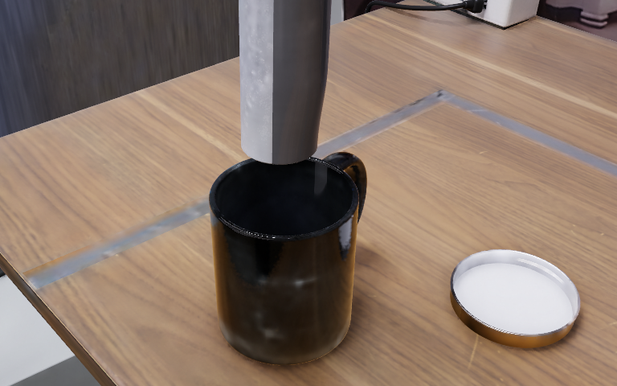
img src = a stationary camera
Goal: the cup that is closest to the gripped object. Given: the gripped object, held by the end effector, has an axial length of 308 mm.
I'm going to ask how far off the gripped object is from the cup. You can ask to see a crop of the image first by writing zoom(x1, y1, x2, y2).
zoom(120, 20, 440, 340)
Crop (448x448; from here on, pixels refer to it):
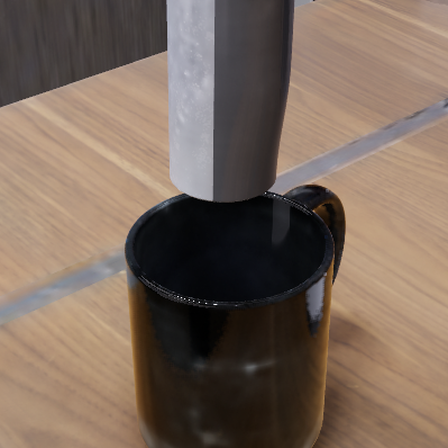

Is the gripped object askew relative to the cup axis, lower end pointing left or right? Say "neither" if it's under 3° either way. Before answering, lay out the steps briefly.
Lower end at [223, 176]
50 mm back along its center line: [225, 68]
If it were straight, that would be at [222, 69]
The difference has a component of 3.0 px right
At about 2.49 px/mm, that's 3.0 / 2.49 = 1.2 mm
Its top leans asin(1.2 / 50) = 1° that way, so its lower end points left
Final answer: neither

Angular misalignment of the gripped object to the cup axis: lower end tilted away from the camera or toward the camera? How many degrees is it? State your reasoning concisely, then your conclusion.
If it were straight, the gripped object would be seen about 59° from end-on
It's seen about 60° from end-on
Its top leans 60 - 59 = 1° away from the camera, so its lower end points toward the camera
Final answer: 1° toward

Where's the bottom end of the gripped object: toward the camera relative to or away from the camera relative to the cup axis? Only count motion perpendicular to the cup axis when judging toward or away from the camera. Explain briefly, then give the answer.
Lower end at [223, 176], cup at [229, 240]
Gap along the axis ≈ 27.3 mm
Pushed straight in, it lands at [223, 229]
Its miss has a component of 11.6 px away from the camera
Scale that way ≈ 1.29 px/mm
Offset = 11.6 / 1.29 = 9.0 mm
Final answer: away

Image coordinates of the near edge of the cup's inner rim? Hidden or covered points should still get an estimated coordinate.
[230, 301]

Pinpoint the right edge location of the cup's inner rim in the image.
[327, 240]

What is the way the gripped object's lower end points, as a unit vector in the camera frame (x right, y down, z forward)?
[-0.04, 0.84, 0.55]

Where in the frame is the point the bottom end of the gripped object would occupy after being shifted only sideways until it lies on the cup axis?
[229, 187]
